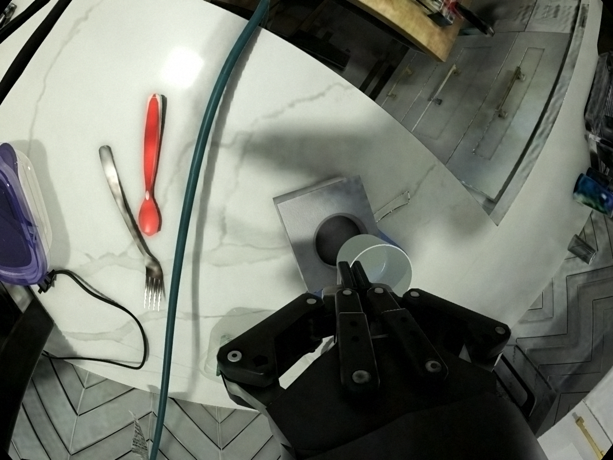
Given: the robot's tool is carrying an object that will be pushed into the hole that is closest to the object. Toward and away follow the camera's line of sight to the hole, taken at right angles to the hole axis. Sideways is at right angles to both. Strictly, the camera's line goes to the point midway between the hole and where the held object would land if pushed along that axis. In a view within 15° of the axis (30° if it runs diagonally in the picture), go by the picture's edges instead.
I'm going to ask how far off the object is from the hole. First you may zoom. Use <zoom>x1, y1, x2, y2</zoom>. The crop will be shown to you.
<zoom>290, 190, 430, 330</zoom>
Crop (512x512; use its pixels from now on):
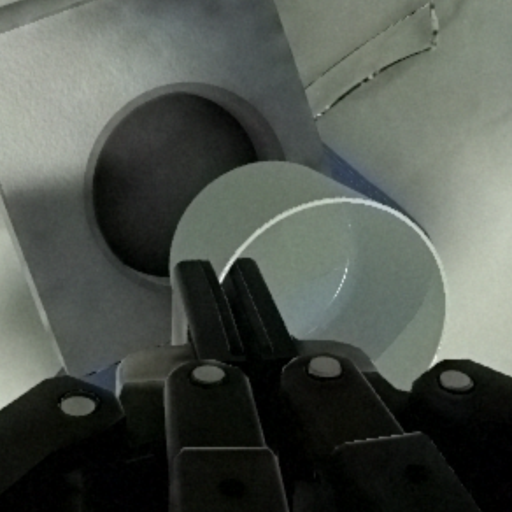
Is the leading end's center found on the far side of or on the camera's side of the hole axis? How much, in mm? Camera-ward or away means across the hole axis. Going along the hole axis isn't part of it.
18.3 mm to the far side
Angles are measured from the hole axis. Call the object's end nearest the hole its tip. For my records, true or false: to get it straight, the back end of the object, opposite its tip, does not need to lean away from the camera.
False
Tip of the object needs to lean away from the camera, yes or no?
No
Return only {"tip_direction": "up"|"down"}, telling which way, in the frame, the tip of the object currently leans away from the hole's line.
{"tip_direction": "up"}
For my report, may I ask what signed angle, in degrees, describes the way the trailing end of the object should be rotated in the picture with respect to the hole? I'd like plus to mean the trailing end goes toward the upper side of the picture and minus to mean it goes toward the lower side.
+8°
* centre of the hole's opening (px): (189, 190)
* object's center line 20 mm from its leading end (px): (289, 282)
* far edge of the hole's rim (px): (274, 222)
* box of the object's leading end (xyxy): [169, 161, 356, 348]
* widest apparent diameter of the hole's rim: 197 px
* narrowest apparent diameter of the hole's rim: 187 px
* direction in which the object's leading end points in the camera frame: [-0.05, -0.15, 0.99]
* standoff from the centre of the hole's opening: 14.1 mm
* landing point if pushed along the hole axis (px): (244, 248)
